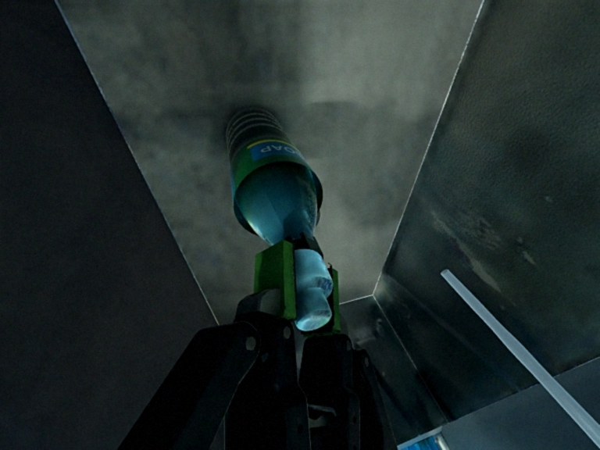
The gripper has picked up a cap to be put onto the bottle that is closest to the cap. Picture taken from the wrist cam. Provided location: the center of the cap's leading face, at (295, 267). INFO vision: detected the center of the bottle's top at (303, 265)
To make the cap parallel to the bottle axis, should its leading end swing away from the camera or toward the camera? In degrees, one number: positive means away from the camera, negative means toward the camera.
0
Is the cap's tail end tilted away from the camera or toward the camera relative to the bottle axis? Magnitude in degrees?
0°
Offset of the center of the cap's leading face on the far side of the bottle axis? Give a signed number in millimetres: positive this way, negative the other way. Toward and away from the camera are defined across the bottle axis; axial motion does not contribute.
-6.7
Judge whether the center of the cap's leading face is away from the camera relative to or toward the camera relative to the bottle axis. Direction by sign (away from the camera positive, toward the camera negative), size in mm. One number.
-6.7
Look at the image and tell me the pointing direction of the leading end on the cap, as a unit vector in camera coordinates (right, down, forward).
[-0.29, -0.62, 0.73]
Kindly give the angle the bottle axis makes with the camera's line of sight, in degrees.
53°
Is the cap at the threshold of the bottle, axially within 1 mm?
No
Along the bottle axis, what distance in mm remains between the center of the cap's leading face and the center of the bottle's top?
4.4 mm
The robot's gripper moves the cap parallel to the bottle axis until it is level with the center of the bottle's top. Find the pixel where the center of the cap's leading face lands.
(293, 262)
